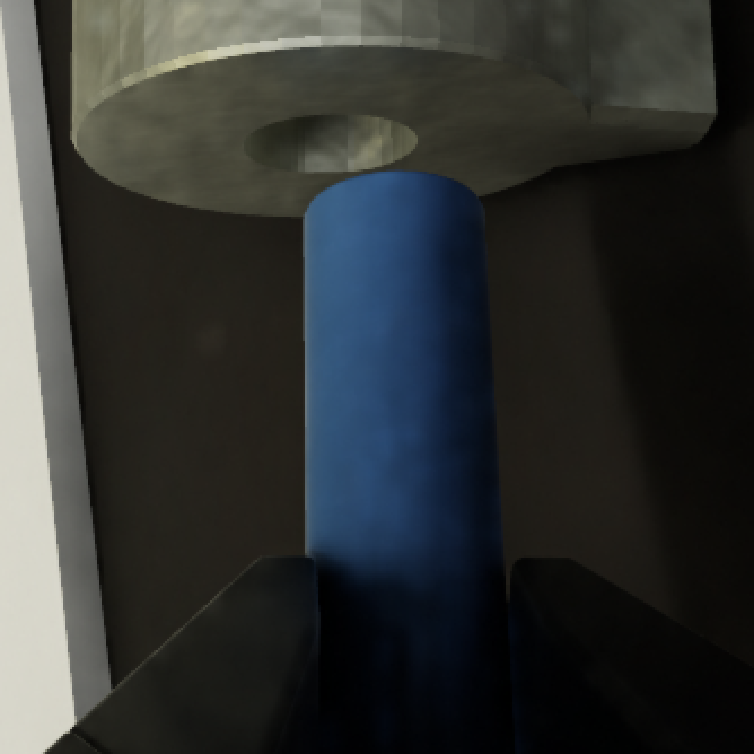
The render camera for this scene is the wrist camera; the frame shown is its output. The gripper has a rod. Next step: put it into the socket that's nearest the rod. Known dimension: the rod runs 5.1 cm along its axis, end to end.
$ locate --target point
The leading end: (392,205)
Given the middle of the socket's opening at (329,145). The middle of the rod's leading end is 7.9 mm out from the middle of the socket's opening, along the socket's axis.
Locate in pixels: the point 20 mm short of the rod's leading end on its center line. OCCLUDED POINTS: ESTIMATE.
(400,435)
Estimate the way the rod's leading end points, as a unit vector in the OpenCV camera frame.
[0.01, -0.93, 0.37]
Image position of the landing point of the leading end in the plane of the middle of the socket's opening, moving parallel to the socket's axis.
(390,113)
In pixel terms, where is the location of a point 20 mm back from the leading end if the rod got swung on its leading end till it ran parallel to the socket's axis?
(399,449)
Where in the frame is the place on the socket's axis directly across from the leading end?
(331,232)
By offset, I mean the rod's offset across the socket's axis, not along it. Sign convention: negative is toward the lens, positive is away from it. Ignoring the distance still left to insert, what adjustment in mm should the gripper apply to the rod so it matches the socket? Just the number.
7.4
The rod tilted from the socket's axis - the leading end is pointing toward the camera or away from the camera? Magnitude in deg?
away, 13.0°
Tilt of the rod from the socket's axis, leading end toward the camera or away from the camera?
away
